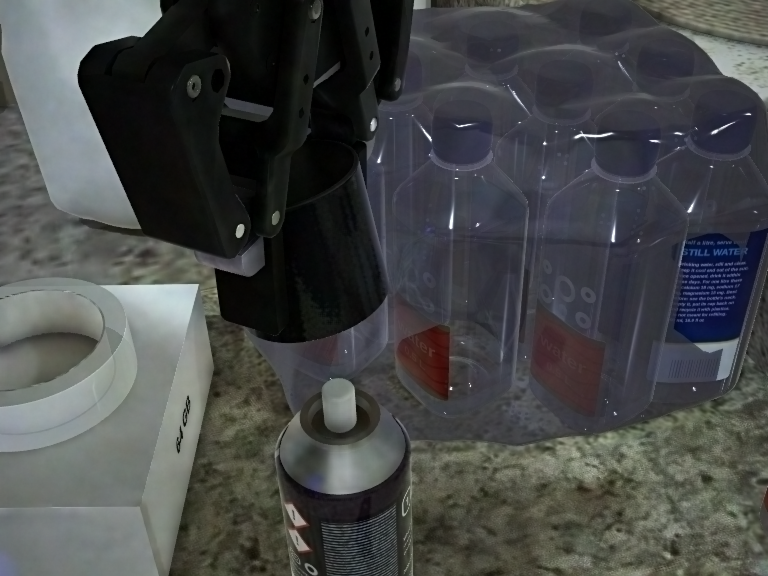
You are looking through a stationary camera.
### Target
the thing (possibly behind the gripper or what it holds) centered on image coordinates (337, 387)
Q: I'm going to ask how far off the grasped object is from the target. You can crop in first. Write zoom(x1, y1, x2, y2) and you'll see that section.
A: zoom(160, 160, 470, 470)
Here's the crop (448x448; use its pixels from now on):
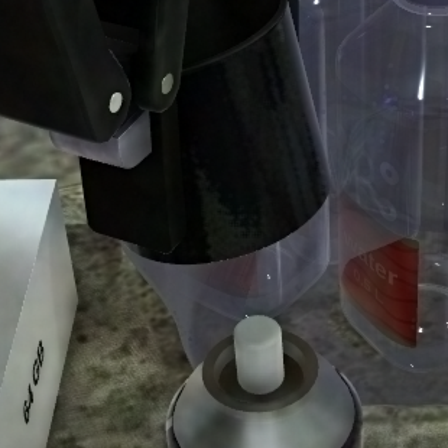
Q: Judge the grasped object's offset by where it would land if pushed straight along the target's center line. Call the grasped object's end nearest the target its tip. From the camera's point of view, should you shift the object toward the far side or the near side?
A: The near side
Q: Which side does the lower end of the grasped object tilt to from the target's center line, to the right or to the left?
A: right
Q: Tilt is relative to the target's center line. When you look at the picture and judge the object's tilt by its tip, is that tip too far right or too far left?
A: The tip is too far right.
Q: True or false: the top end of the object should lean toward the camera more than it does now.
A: True
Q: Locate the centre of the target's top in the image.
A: [257, 328]
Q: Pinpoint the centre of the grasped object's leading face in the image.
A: [223, 199]
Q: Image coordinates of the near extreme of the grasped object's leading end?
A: [225, 260]
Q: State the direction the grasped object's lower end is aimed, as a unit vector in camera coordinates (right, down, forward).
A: [0.20, 0.83, 0.52]
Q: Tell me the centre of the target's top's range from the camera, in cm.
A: 34.4 cm
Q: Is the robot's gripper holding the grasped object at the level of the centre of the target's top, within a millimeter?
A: no
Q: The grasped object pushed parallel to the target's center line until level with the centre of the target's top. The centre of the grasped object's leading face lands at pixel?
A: [233, 314]
